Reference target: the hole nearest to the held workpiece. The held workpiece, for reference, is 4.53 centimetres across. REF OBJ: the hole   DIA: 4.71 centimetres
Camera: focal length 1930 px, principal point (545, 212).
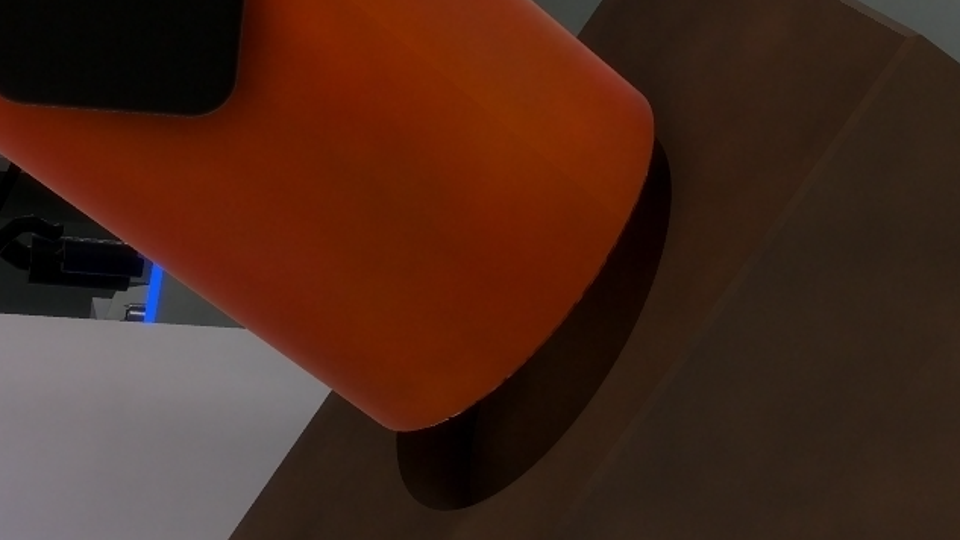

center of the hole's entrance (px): (526, 310)
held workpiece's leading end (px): (508, 256)
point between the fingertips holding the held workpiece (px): (80, 79)
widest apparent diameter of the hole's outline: 437 px
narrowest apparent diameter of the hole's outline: 186 px
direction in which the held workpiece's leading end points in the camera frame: [0.73, 0.58, 0.37]
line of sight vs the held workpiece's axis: 68°
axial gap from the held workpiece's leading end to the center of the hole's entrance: 4 mm
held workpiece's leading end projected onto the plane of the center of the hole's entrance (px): (539, 274)
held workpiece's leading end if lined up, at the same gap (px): (494, 291)
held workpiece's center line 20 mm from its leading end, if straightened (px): (358, 164)
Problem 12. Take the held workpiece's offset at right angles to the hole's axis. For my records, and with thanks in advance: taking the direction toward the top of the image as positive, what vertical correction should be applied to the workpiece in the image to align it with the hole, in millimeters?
-4 mm
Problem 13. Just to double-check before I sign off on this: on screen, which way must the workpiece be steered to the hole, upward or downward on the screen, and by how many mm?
Downward, 4 mm
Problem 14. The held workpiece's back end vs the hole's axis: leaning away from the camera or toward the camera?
away
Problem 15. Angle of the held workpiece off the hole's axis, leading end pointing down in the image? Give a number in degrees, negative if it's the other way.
+6
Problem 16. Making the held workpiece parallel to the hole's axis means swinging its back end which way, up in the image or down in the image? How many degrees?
6° down
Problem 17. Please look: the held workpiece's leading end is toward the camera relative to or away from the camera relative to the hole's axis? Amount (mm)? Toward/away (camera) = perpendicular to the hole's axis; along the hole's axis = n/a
2 mm away
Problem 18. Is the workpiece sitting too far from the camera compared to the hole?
Yes
